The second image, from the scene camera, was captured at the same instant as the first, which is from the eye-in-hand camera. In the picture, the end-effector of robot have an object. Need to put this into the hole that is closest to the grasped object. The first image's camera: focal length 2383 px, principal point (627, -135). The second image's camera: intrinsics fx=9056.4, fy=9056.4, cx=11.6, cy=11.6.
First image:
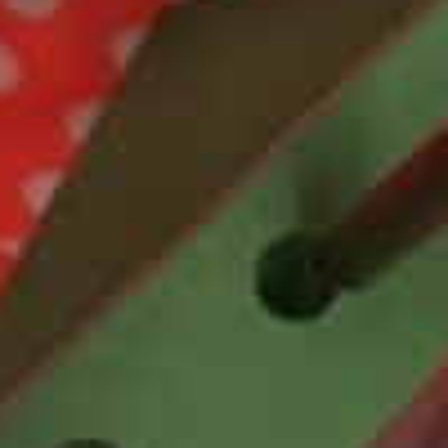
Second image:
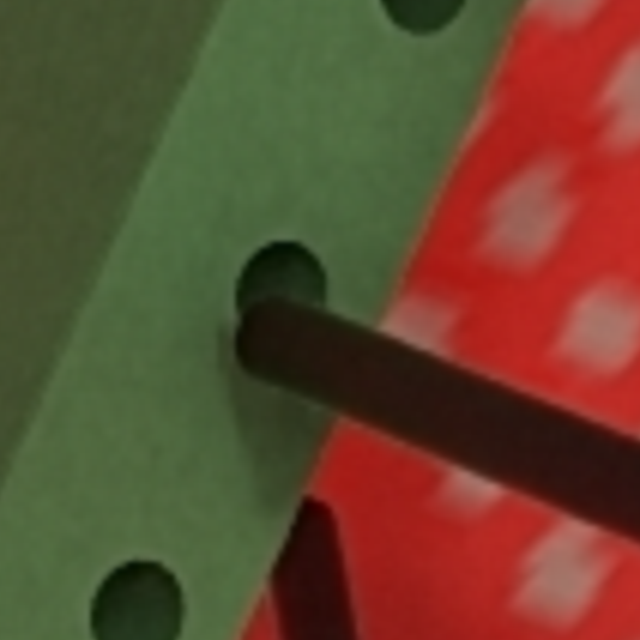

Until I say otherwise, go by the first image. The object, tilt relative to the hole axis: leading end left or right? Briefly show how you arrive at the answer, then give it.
Leading end at (347, 256)
10 mm back along its center line: (389, 223)
If it were straight, that would be at (383, 237)
The difference has a component of 5.8 px right
At about 14.46 px/mm, that's 5.8 / 14.46 = 0.4 mm
Its back end leans asin(0.4 / 10) = 2° that way, so its leading end points left
Answer: Left

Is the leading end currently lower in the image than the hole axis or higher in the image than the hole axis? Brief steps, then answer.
Leading end at (347, 256), hole at (297, 276)
Gap along the axis ≈ 2.8 mm
Pushed straight in, it lands at (337, 260)
Its miss has a component of 17.6 px up in the image
Scale that way ≈ 14.05 px/mm
Offset = 17.6 / 14.05 = 1.3 mm
Answer: Higher

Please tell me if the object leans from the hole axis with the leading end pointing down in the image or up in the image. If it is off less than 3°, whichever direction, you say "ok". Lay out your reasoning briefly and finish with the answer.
Leading end at (347, 256)
10 mm back along its center line: (389, 223)
If it were straight, that would be at (383, 237)
The difference has a component of 15.0 px up in the image
At about 14.9 px/mm, that's 15.0 / 14.9 = 1.0 mm
Its back end leans asin(1.0 / 10) = 6° that way, so its leading end points down in the image
Answer: Down

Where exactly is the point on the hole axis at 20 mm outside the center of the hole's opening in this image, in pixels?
(367, 240)

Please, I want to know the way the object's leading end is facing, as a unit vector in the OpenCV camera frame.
[-0.38, 0.36, 0.85]

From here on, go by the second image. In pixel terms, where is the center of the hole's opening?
(281, 295)

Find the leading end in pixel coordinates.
(272, 337)

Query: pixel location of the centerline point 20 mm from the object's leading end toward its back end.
(459, 416)

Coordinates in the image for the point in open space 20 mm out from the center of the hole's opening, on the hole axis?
(473, 334)

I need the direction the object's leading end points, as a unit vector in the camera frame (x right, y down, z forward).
[-0.49, -0.19, 0.85]

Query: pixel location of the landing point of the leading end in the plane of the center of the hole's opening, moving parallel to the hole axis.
(245, 331)
